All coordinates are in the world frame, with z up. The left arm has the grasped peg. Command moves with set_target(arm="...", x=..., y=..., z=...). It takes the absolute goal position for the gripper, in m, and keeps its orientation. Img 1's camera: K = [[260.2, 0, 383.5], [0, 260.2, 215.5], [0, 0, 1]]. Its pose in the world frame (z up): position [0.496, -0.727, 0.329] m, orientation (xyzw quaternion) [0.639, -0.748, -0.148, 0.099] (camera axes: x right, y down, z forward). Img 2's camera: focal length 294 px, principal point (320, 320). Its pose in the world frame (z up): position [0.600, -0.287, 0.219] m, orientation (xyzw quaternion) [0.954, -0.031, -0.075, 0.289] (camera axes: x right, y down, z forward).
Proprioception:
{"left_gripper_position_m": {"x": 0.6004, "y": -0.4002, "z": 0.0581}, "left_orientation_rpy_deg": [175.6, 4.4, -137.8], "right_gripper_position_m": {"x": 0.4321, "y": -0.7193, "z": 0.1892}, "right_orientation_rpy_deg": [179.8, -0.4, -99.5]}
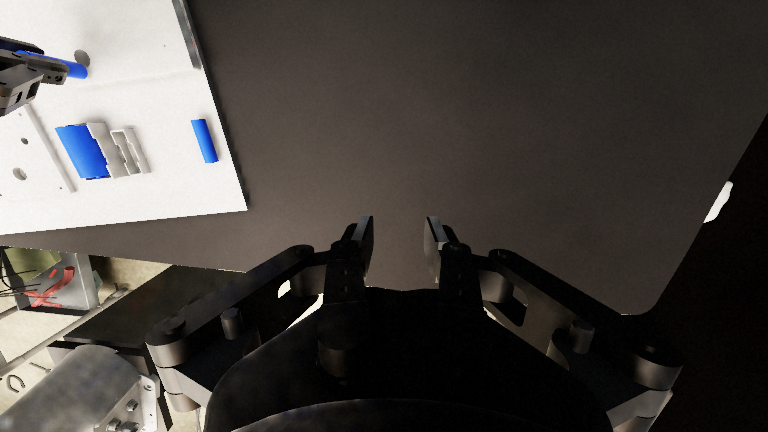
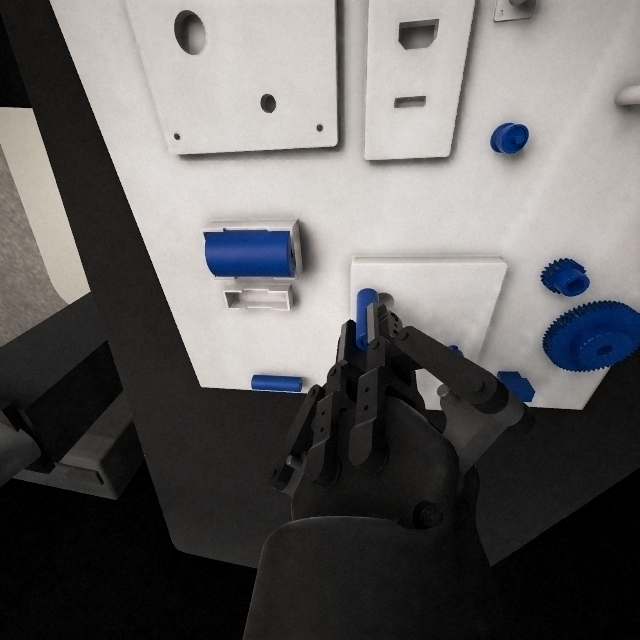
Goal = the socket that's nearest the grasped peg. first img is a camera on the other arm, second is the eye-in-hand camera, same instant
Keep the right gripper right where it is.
set_target(arm="right", x=0.4321, y=-0.7193, z=0.1892)

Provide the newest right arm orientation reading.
[179.8, -0.4, -99.5]
